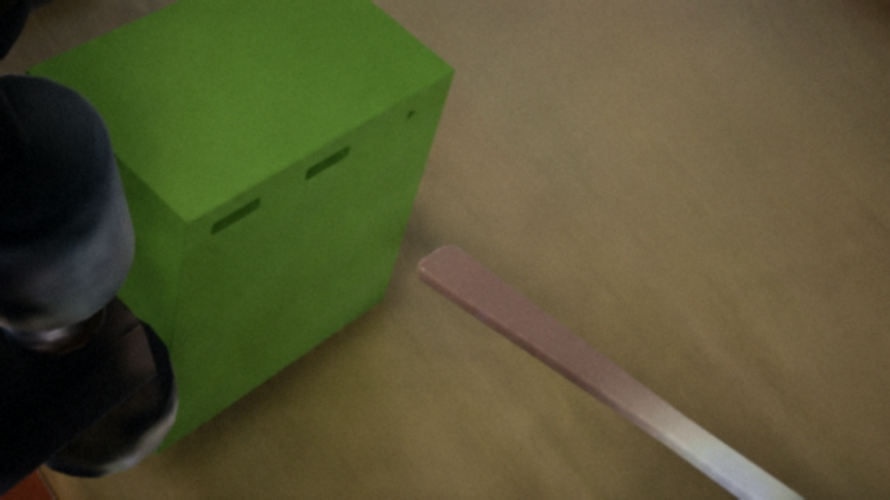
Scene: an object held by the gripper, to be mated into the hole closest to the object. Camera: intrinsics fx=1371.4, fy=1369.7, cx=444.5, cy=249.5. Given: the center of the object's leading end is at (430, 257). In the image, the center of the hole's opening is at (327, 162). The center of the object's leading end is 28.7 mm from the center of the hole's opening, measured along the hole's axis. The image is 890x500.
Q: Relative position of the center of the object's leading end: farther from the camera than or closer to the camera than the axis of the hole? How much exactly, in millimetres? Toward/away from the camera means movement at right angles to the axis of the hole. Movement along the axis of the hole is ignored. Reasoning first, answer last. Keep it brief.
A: Leading end at (430, 257), hole at (327, 162)
Gap along the axis ≈ 28.7 mm
Pushed straight in, it lands at (331, 169)
Its miss has a component of 6.8 px farther from the camera
Scale that way ≈ 2.05 px/mm
Offset = 6.8 / 2.05 = 3.3 mm
Answer: farther, 3.3 mm
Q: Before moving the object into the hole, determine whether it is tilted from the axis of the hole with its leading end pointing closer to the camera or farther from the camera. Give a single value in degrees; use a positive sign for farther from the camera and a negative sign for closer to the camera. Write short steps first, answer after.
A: If it were straight, the object would be seen about 71° from end-on
It's seen about 67° from end-on
Its rear end leans 71 - 67 = 4° closer to the camera, so its leading end points farther from the camera
Answer: 4
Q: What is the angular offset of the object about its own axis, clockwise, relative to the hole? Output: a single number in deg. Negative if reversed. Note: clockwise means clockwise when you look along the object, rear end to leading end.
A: 5
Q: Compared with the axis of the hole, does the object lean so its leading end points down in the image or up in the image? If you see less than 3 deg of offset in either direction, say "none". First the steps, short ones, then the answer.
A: Leading end at (430, 257)
50 mm back along its center line: (633, 401)
If it were straight, that would be at (619, 425)
The difference has a component of 27.2 px up in the image
At about 5.4 px/mm, that's 27.2 / 5.4 = 5.0 mm
Its rear end leans asin(5.0 / 50) = 6° that way, so its leading end points down in the image
Answer: down
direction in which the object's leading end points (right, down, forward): [-0.75, -0.53, 0.39]
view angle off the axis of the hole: 65 deg
